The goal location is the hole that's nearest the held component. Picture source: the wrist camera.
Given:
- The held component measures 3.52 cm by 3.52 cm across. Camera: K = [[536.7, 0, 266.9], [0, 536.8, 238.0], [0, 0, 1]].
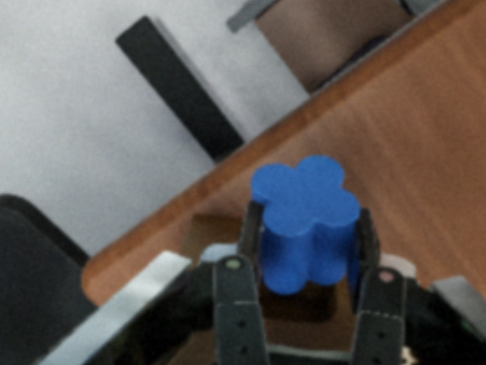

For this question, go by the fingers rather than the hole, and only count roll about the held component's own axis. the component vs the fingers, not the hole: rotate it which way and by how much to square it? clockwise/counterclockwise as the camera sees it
clockwise, 19.7°
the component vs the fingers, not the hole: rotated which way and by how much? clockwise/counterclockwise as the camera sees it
counterclockwise, 19.7°
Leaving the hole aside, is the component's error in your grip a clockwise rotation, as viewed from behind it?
No
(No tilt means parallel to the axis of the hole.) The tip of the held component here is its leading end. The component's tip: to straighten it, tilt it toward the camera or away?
Toward, by 19.3°.
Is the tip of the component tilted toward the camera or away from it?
away
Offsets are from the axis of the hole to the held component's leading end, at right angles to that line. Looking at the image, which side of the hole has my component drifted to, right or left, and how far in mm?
Right, 2 mm
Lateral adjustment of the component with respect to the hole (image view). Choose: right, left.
Left
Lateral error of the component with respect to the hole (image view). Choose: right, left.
Right
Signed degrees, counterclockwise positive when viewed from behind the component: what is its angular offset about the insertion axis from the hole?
+20.2
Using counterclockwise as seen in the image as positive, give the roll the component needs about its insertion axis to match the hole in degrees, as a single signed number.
-20.2
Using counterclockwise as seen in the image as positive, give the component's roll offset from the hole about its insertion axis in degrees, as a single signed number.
20.2
